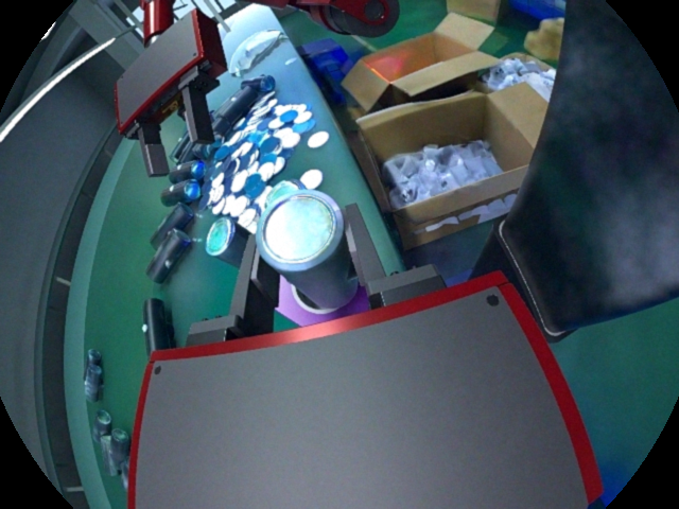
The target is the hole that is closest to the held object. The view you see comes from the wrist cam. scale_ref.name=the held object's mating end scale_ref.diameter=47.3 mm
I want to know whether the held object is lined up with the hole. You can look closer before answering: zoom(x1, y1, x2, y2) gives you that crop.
zoom(270, 200, 400, 330)
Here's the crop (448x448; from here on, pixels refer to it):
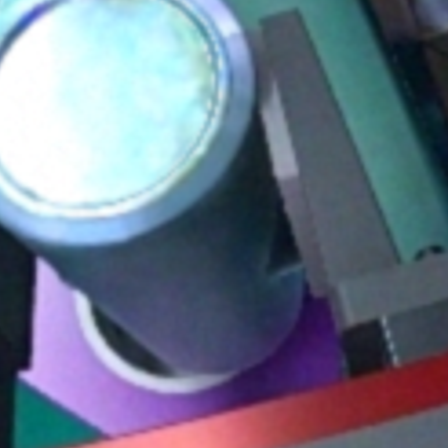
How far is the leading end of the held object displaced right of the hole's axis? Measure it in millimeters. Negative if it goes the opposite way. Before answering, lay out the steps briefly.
Leading end at [214, 286], hole at [176, 287]
Gap along the axis ≈ 4.1 mm
Pushed straight in, it lands at [215, 288]
Its miss has a component of 39.0 px right
Scale that way ≈ 3.72 px/mm
Offset = 39.0 / 3.72 = 10.5 mm
Answer: 10.5
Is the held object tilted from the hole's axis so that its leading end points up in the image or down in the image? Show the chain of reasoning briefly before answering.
Leading end at [214, 286]
50 mm back along its center line: [176, 224]
If it were straight, that would be at [192, 249]
The difference has a component of 25.7 px up in the image
At about 4.75 px/mm, that's 25.7 / 4.75 = 5.4 mm
Its tail end leans asin(5.4 / 50) = 6° that way, so its leading end points down in the image
Answer: Down
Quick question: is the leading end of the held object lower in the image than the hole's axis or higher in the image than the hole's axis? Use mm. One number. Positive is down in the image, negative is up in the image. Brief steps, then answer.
Leading end at [214, 286], hole at [176, 287]
Gap along the axis ≈ 4.1 mm
Pushed straight in, it lands at [215, 288]
Its miss has a component of 1.8 px down in the image
Scale that way ≈ 3.72 px/mm
Offset = 1.8 / 3.72 = 0.5 mm
Answer: 0.5
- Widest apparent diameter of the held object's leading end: 179 px
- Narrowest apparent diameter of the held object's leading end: 170 px
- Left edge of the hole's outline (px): [87, 287]
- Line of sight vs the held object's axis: 18°
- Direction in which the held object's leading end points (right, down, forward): [0.13, 0.36, 0.92]
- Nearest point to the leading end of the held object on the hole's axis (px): [174, 284]
